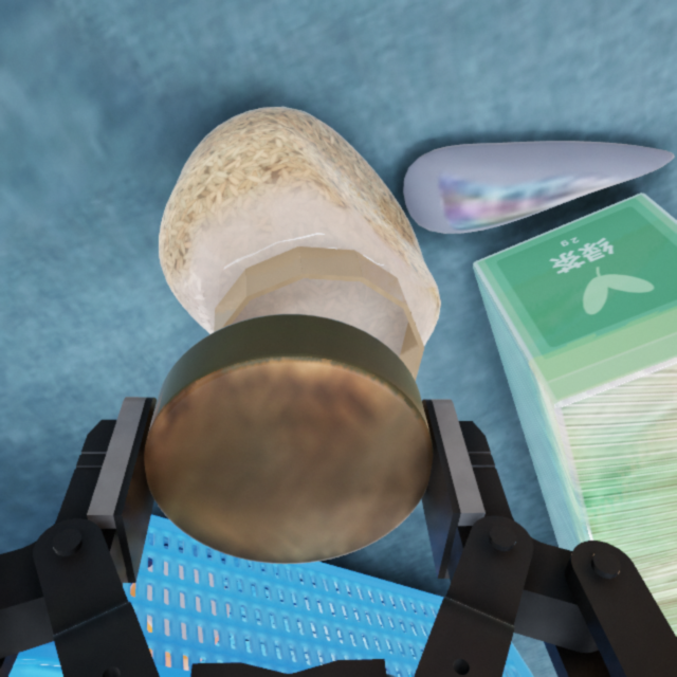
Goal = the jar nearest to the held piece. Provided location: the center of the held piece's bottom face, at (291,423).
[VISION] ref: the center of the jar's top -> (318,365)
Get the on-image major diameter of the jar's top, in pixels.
213
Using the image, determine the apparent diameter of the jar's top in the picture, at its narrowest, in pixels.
166
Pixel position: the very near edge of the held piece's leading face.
(274,311)
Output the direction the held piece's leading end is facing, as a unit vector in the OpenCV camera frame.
[-0.06, -0.56, 0.83]
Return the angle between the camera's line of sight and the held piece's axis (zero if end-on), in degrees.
41
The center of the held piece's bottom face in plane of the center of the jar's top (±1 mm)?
No
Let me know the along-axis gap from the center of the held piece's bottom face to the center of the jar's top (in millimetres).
20.7
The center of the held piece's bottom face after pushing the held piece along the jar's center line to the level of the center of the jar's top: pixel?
(286,371)
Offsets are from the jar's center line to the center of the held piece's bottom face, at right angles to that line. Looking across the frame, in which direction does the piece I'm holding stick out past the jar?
To the left.
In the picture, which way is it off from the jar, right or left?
left
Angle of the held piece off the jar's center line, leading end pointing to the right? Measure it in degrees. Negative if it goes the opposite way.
+4
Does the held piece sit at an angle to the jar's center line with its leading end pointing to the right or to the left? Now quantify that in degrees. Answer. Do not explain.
4 degrees right
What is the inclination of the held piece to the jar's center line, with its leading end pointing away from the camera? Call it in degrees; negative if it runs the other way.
+3
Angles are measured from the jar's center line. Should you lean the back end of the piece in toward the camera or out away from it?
away
